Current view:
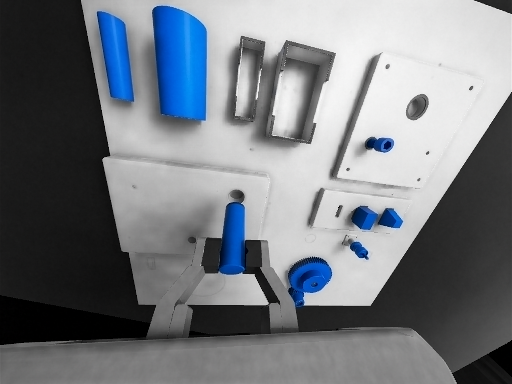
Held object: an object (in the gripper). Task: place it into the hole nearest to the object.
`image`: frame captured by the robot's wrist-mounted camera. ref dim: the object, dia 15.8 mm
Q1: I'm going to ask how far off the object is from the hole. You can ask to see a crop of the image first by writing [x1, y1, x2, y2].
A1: [160, 140, 300, 280]
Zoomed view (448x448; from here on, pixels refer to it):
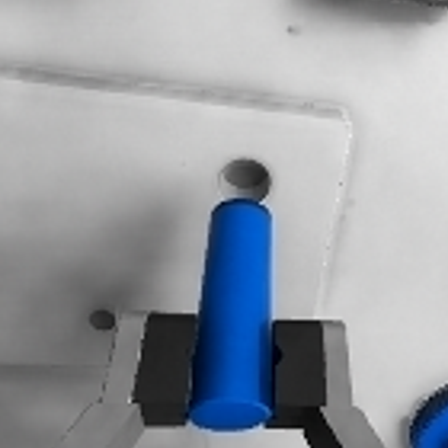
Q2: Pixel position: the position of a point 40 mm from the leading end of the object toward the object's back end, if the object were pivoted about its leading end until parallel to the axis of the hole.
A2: (234, 320)
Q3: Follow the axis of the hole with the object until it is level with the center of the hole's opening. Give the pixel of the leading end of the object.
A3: (244, 169)
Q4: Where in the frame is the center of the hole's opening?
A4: (244, 183)
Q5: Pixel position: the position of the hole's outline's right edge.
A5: (270, 184)
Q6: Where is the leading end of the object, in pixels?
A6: (241, 217)
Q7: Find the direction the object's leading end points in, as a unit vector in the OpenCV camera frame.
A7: [-0.05, -0.69, 0.72]
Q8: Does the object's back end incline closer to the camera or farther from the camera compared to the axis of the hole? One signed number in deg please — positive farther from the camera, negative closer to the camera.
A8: 21
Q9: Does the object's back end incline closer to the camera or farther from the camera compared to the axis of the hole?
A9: farther
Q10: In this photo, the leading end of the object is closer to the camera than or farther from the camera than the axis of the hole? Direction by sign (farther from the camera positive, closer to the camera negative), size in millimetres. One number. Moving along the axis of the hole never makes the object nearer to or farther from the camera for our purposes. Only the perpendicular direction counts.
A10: -4.8
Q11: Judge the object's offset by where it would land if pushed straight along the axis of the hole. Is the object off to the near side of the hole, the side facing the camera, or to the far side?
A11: near
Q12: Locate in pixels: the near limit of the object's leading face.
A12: (242, 196)
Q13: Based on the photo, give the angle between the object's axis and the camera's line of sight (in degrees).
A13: 50°
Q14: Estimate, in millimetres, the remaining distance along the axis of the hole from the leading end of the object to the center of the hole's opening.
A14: 31.7 mm
